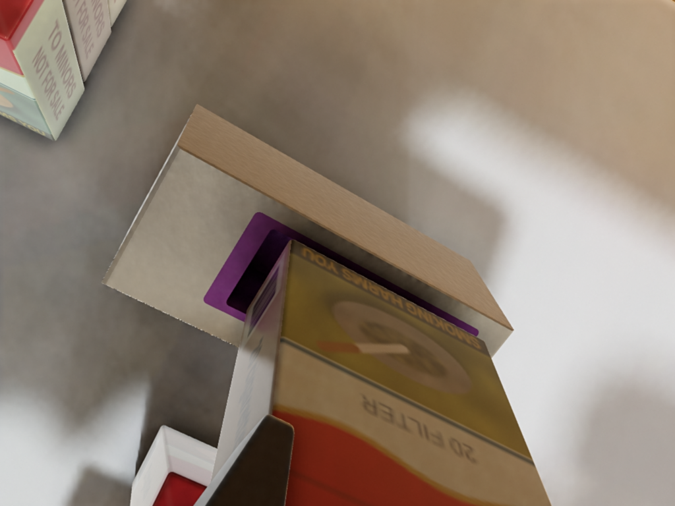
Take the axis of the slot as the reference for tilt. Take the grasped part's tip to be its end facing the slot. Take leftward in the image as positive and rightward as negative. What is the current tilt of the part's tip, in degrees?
-4°

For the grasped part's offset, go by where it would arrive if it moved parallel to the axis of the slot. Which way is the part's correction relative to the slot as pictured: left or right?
Left

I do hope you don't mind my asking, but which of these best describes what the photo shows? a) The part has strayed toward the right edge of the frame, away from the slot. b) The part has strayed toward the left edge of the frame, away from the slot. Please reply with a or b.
a

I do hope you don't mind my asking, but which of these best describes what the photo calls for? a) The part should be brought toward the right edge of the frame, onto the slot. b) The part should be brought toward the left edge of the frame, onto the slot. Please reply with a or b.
b
